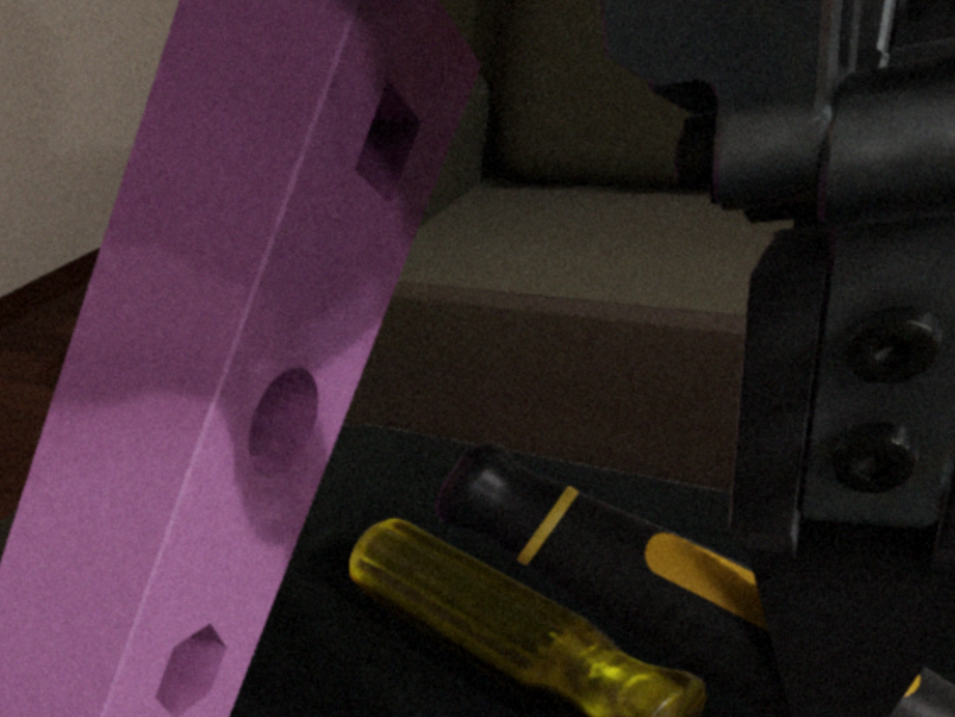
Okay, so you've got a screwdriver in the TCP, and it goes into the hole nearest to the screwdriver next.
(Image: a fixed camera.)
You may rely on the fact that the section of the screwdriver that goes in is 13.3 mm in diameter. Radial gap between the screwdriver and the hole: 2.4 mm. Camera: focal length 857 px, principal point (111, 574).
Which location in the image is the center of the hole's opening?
(284, 424)

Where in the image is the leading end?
(453, 474)

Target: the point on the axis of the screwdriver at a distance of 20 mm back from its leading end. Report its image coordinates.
(586, 548)

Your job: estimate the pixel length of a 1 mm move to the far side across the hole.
3.4

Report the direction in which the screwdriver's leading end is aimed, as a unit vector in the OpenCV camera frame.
[-0.77, -0.54, 0.35]

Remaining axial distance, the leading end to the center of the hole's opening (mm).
27 mm

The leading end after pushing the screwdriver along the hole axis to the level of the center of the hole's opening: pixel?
(297, 425)

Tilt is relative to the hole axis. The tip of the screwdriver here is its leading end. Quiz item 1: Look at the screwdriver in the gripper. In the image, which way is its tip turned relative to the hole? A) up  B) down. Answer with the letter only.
A

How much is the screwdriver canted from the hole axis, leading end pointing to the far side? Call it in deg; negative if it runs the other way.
-16

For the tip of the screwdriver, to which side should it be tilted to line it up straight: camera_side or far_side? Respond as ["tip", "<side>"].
["tip", "far_side"]

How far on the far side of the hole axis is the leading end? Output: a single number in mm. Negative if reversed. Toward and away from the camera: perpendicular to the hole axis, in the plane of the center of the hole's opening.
4

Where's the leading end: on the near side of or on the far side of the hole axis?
far side
